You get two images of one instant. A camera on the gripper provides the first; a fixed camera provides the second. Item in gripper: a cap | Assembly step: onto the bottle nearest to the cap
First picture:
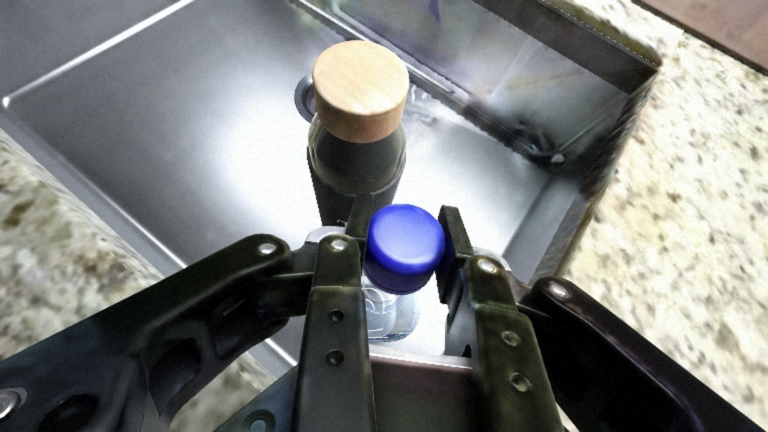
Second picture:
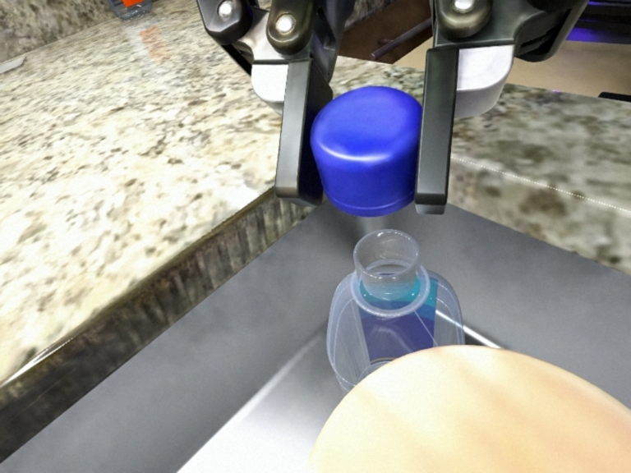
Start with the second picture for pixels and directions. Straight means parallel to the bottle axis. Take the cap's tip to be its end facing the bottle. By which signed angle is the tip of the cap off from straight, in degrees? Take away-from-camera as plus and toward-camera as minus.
+12°

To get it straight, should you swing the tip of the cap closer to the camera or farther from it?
closer

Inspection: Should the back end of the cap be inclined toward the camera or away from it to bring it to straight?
The back end should be inclined 12° away from the camera.

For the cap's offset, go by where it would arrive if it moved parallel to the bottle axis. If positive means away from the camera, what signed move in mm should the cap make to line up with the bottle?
+2.2 mm

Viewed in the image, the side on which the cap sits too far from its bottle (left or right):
Left

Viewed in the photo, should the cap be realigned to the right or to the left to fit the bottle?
Right

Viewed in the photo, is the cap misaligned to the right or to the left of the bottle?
Left
